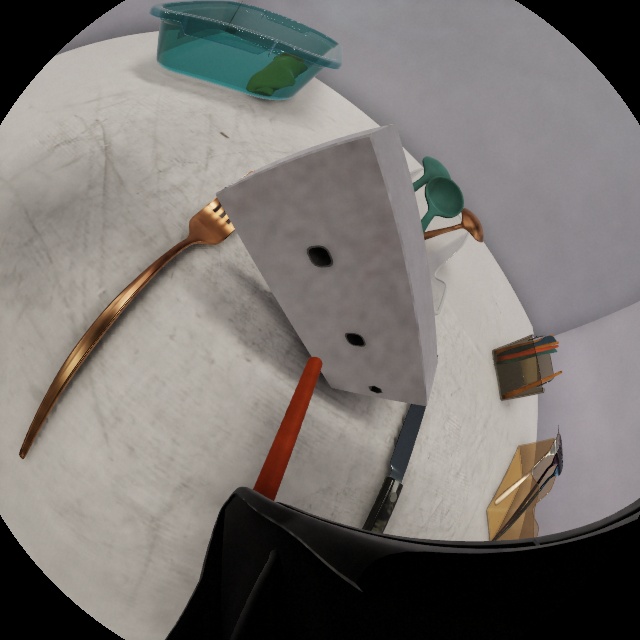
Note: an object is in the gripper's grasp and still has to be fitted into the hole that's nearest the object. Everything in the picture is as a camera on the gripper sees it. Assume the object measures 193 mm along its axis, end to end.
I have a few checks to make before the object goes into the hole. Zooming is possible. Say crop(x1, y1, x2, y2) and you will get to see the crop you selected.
crop(240, 250, 440, 450)
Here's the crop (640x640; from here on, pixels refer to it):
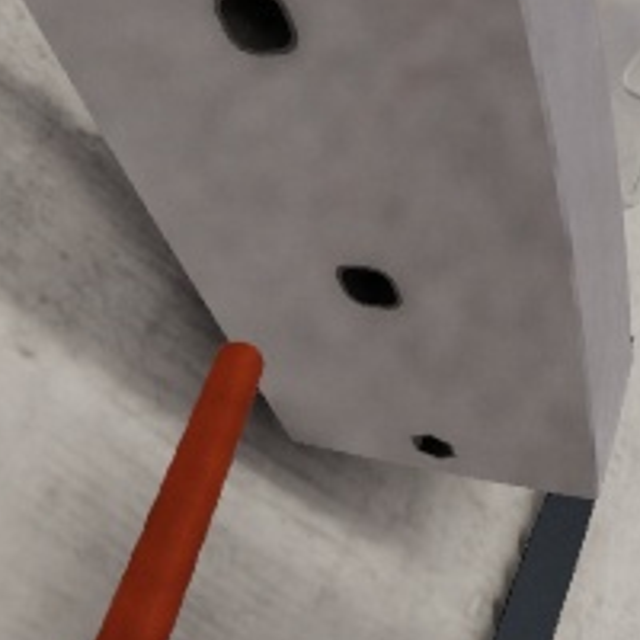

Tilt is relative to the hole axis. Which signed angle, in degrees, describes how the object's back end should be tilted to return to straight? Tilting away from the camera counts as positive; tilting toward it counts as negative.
+3°

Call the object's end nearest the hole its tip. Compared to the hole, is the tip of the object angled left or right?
Left.

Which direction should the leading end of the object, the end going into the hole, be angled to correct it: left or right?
right

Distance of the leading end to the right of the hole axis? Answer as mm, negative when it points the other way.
-9.7

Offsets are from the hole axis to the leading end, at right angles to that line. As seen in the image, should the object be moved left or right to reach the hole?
Right

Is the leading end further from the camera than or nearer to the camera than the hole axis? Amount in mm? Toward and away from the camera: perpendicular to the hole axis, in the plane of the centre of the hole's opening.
8.8 mm nearer

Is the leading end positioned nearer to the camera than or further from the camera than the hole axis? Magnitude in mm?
8.8 mm nearer
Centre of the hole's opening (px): (368, 287)
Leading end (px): (244, 350)
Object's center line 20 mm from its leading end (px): (181, 513)
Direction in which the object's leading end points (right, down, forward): [0.30, -0.73, 0.62]
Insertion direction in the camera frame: [0.43, -0.71, 0.56]
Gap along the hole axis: 20.7 mm
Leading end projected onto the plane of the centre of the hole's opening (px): (318, 217)
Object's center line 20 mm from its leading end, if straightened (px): (157, 505)
